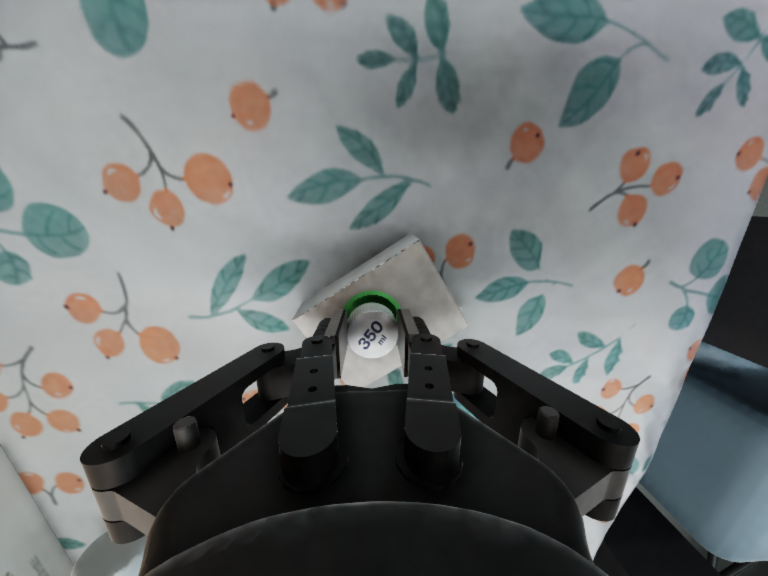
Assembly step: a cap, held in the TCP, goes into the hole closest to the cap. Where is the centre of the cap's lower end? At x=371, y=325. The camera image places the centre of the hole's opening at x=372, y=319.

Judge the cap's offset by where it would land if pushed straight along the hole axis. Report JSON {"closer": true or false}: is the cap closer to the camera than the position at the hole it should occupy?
{"closer": false}
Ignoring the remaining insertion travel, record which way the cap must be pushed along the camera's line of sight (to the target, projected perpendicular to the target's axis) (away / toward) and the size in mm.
Toward, 3 mm
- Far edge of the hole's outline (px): x=374, y=343
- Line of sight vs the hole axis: 25°
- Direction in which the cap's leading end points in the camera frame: [-0.09, -0.27, 0.96]
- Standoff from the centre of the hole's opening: 2 mm
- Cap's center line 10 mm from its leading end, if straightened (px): x=372, y=333
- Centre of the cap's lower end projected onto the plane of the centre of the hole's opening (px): x=371, y=323
